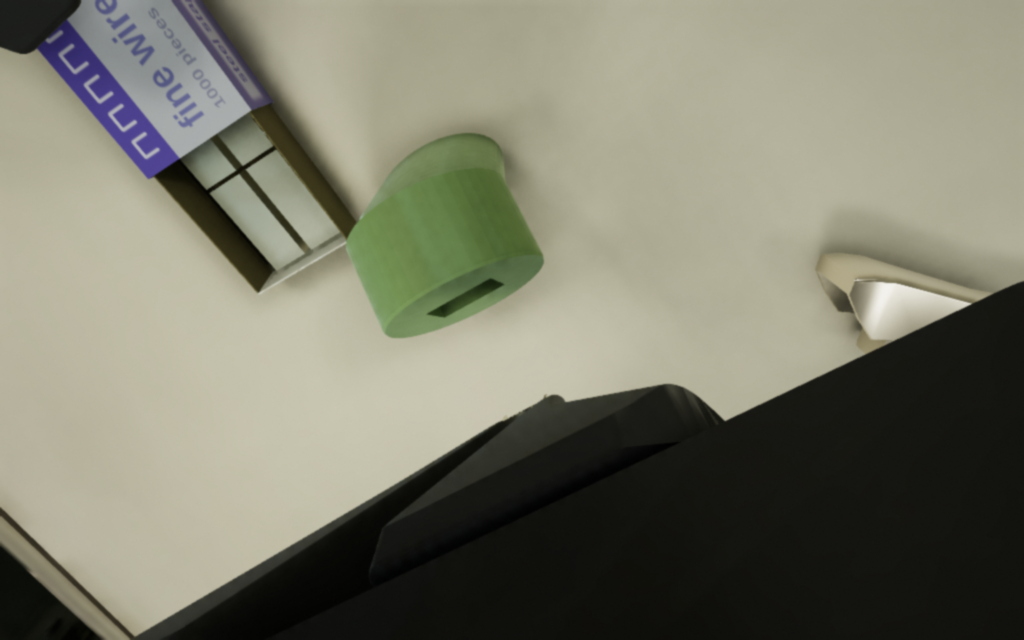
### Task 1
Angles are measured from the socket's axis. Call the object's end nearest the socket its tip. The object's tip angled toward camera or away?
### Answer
toward

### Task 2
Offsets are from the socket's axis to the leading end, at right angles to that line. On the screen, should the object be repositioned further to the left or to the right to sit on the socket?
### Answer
It should be repositioned further to the left.

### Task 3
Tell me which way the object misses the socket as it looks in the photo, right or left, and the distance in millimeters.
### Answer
Right, 1 millimeter

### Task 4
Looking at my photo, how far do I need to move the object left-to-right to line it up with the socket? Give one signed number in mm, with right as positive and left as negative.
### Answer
-1 mm

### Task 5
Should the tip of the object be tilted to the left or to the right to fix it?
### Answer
The tip should be tilted to the right.

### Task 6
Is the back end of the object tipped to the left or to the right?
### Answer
right

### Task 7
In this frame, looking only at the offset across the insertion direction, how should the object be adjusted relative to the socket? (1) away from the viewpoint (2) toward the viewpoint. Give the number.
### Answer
1

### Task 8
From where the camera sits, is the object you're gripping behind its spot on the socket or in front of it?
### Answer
In front
